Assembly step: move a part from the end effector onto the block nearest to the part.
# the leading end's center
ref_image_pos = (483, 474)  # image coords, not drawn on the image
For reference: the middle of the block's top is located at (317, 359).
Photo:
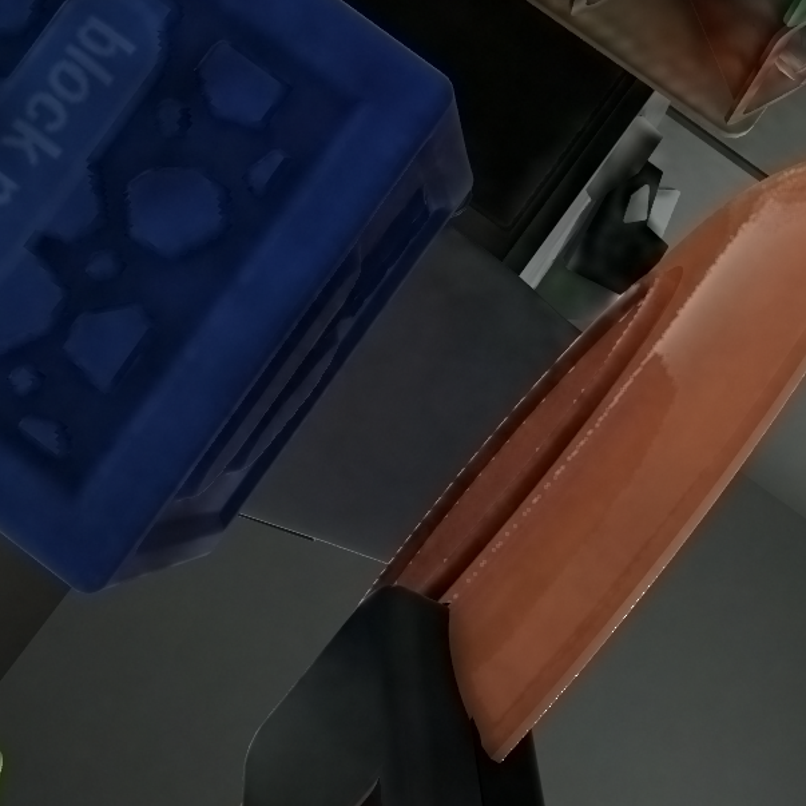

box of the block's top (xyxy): [87, 93, 482, 608]
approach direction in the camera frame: [-0.81, -0.58, 0.09]
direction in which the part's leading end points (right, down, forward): [-0.76, -0.64, 0.00]
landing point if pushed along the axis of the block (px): (316, 352)

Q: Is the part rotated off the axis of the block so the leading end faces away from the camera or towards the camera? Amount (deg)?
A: towards, 5°

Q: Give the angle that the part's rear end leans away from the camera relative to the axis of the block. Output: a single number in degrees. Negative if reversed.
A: +5

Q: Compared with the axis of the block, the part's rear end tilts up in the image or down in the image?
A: down

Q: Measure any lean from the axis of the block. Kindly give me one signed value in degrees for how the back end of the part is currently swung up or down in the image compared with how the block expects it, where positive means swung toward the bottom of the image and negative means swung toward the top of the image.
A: +4°

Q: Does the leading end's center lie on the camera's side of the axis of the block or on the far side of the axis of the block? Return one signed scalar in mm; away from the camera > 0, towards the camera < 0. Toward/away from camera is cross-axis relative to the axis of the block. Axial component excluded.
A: -3.8

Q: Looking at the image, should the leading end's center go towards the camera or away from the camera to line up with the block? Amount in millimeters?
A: away, 3.8 mm
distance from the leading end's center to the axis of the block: 3.8 mm
